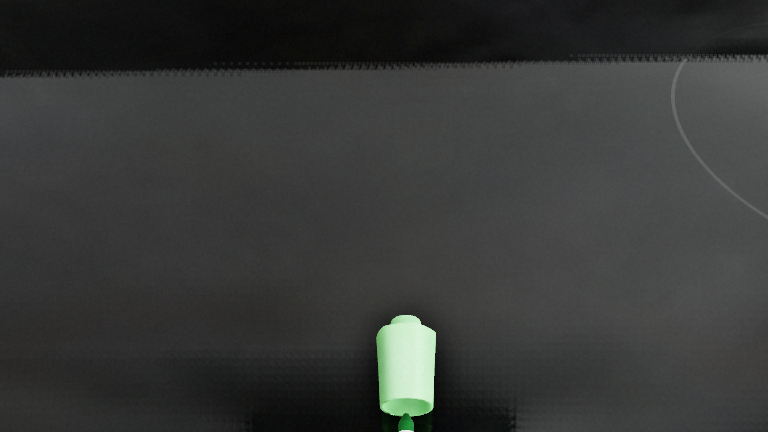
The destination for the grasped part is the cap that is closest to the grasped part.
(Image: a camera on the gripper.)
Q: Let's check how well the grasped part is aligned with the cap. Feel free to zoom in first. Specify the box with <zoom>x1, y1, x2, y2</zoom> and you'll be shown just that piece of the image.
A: <zoom>360, 332, 460, 432</zoom>
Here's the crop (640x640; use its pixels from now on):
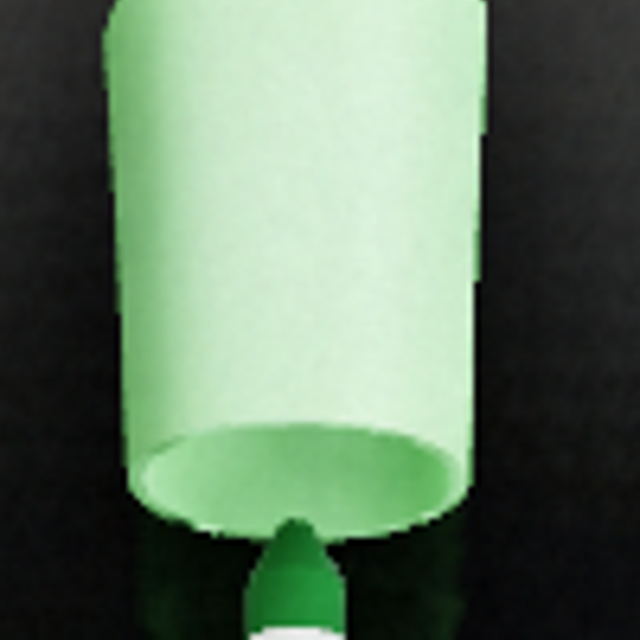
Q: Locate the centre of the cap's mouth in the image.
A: [298, 482]
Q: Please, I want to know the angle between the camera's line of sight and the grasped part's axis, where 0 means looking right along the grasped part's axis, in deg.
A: 63 degrees
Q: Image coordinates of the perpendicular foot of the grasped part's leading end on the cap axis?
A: [298, 528]
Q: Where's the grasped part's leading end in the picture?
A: [294, 525]
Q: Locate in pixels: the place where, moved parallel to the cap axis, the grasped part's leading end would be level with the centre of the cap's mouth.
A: [294, 479]
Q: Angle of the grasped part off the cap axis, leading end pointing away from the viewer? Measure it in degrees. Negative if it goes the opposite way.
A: 8
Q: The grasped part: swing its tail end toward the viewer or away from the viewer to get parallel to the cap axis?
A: Away
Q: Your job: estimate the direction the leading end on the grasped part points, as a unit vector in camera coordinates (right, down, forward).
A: [0.02, -0.70, 0.72]
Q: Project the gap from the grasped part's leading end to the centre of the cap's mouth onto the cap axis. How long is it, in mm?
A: 2.1 mm
